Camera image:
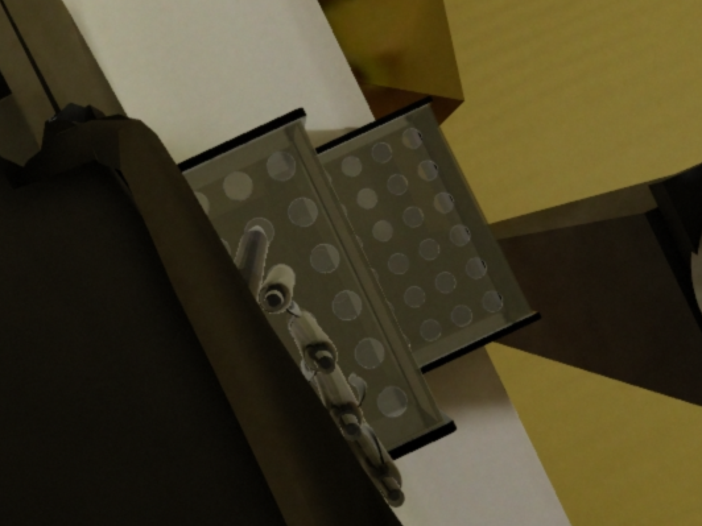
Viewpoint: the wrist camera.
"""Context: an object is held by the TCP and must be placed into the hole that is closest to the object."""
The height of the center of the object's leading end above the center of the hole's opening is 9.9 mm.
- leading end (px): (257, 229)
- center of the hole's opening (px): (259, 232)
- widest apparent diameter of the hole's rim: 27 px
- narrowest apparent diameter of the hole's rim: 27 px
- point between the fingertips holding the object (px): (205, 413)
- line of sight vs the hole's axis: 4°
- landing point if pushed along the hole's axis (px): (258, 231)
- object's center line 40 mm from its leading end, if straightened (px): (253, 222)
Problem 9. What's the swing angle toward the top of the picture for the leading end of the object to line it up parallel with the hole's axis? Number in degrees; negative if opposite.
-22
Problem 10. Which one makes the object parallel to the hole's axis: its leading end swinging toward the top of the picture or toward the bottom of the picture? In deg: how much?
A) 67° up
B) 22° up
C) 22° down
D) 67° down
C
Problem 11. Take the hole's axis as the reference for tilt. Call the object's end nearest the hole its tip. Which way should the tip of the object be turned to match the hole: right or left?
Left
